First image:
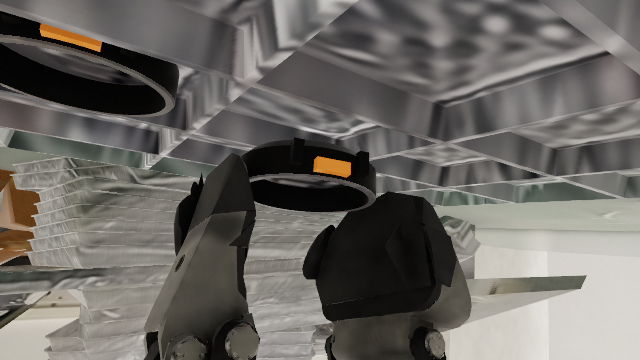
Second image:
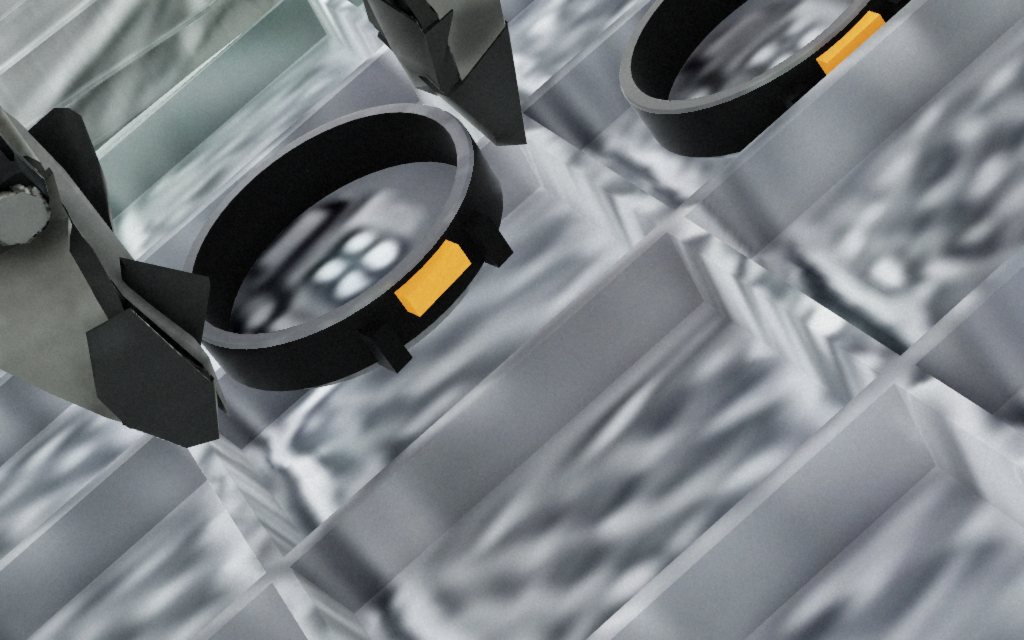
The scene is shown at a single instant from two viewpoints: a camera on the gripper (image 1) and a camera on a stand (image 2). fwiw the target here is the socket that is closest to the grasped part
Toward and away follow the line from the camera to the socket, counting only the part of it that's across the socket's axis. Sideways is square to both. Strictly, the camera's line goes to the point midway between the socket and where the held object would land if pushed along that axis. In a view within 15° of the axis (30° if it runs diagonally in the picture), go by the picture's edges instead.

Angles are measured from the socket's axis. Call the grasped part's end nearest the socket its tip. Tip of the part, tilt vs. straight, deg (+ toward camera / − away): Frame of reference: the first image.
-8.1°

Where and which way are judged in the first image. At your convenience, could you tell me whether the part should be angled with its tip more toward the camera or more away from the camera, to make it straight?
Toward

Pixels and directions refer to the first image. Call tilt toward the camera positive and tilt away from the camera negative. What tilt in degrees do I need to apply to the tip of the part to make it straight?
+8.1°
